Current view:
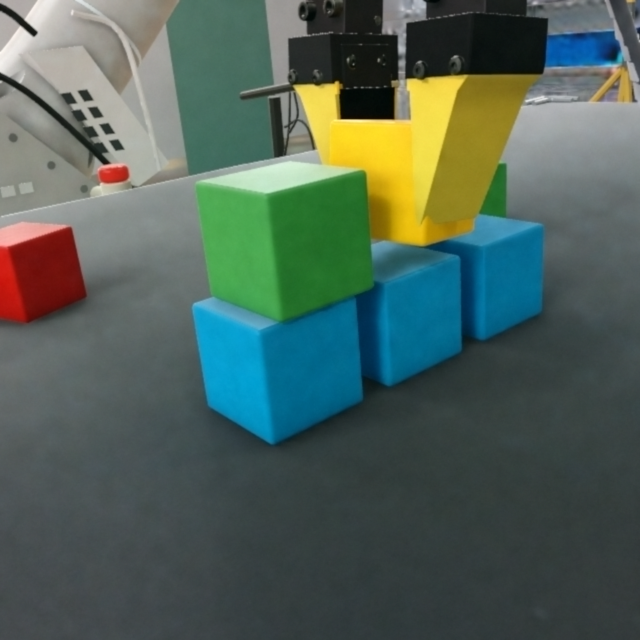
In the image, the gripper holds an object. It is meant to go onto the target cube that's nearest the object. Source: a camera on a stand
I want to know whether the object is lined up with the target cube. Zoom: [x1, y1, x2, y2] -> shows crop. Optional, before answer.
[240, 80, 580, 420]
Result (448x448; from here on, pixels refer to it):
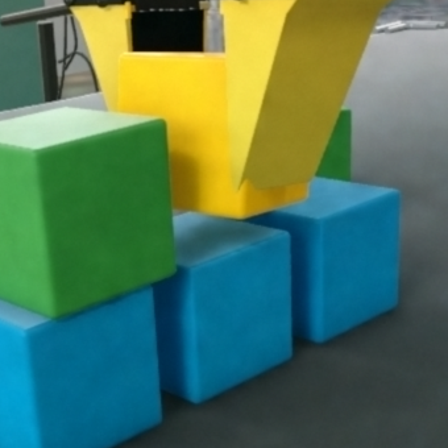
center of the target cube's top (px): [191, 236]
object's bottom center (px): [213, 201]
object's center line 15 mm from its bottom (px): [217, 129]
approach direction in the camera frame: [0.09, 0.93, 0.37]
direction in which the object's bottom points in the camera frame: [-0.02, 0.96, 0.29]
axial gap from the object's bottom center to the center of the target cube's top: 7.3 mm
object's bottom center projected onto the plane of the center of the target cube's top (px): [214, 234]
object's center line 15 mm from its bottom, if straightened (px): [210, 130]
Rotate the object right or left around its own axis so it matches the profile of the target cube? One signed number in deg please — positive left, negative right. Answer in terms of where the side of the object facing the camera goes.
15
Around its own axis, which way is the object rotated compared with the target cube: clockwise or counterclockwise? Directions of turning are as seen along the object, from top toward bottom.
counterclockwise
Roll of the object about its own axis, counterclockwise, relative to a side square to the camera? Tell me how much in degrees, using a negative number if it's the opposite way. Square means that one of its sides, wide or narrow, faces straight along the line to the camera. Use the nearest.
-29
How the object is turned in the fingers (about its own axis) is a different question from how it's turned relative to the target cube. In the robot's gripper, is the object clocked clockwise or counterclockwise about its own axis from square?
counterclockwise
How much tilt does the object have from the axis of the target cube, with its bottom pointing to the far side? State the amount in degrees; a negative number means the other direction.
-6
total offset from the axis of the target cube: 5.0 mm
